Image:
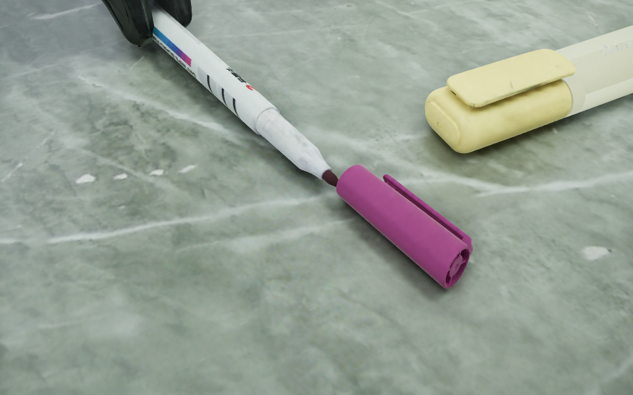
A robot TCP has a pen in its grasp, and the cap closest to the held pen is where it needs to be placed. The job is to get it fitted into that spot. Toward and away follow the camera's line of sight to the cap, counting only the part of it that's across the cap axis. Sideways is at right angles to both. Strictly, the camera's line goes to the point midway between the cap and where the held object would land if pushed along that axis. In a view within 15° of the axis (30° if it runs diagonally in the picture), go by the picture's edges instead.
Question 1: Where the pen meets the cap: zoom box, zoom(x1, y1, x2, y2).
zoom(250, 120, 370, 240)
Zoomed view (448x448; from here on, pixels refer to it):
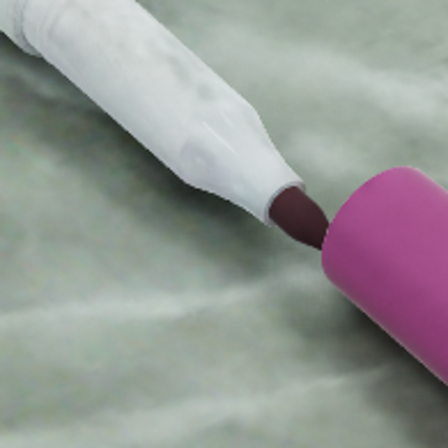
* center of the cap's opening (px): (375, 226)
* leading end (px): (331, 245)
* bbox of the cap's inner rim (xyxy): [328, 173, 422, 278]
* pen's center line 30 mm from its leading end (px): (99, 37)
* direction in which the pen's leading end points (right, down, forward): [0.61, 0.57, -0.54]
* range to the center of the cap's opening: 19.2 cm
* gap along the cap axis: 0.9 mm
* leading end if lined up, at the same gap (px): (367, 220)
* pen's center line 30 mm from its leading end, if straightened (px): (97, 49)
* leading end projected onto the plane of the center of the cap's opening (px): (339, 252)
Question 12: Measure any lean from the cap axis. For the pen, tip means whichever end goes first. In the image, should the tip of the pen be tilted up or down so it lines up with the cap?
up
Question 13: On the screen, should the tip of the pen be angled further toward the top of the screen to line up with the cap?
Yes
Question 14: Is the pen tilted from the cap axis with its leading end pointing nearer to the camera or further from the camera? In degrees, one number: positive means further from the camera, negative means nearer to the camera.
1
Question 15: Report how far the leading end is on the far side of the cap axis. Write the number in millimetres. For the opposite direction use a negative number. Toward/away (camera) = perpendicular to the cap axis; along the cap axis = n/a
-1.5
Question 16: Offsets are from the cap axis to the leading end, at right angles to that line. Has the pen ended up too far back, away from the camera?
No
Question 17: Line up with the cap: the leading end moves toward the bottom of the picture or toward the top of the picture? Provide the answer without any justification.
up
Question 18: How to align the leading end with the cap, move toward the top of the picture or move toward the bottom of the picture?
up
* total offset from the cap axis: 3.5 mm
